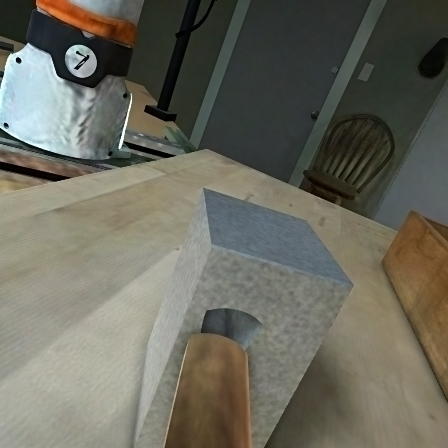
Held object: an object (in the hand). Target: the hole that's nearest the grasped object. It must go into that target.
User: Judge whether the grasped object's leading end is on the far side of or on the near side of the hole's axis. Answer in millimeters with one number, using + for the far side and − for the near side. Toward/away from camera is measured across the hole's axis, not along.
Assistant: -3.8
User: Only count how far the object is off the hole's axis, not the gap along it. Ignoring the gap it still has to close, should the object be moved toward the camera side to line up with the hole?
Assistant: No
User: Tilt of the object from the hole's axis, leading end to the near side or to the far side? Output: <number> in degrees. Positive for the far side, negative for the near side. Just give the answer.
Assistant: +2
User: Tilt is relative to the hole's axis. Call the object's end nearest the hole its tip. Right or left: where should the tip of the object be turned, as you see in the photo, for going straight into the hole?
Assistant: left
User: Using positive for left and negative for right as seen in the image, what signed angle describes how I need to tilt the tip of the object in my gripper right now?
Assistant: 8°
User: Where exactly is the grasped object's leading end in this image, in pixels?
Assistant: [211, 358]
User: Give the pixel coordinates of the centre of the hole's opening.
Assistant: [227, 334]
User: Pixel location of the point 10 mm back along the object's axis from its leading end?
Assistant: [207, 395]
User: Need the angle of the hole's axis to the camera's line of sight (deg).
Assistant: 39°
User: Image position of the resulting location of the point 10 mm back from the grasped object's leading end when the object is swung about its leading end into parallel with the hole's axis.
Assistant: [214, 395]
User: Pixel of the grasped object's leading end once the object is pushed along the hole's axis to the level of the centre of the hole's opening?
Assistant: [208, 324]
